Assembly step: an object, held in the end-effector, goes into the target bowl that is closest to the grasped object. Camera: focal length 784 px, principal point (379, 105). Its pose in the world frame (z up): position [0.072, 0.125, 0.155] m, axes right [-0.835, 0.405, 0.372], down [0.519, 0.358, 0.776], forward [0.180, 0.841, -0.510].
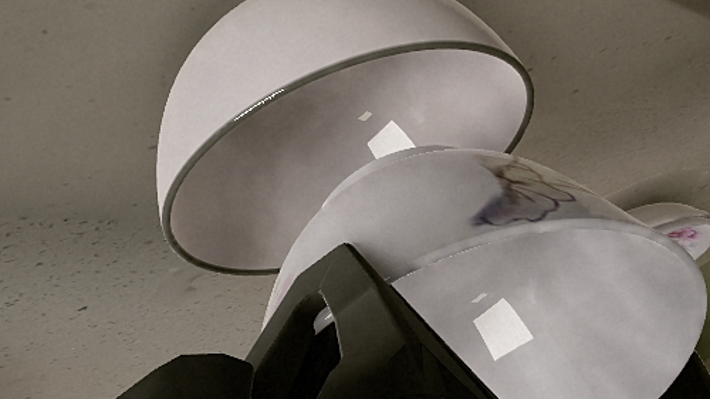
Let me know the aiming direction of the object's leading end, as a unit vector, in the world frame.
[0.06, 0.31, -0.95]
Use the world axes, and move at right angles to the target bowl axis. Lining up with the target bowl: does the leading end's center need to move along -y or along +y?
-y
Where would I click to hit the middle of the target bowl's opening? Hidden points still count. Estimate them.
(359, 177)
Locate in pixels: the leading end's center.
(408, 220)
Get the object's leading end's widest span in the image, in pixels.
199 px
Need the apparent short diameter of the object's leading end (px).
130 px
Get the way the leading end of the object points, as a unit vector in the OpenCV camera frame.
[-0.28, -0.60, 0.75]
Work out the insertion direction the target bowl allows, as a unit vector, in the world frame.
[0.00, 0.00, -1.00]
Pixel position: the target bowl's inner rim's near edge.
(313, 81)
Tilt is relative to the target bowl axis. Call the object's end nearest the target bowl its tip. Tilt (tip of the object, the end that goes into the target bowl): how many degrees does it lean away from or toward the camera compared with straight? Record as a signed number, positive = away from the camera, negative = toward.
18°
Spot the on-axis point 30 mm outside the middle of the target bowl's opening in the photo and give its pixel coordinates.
(400, 270)
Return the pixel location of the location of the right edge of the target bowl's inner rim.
(530, 100)
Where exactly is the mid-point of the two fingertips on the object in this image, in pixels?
(333, 269)
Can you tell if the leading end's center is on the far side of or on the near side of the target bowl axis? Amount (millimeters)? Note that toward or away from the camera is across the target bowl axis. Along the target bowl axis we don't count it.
far side, 14 mm
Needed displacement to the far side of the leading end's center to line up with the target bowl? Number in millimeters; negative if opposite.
-14
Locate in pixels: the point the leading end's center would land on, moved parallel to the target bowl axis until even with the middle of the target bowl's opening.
(392, 185)
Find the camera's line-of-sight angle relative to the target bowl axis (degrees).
64°
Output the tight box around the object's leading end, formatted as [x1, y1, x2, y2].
[311, 144, 500, 287]
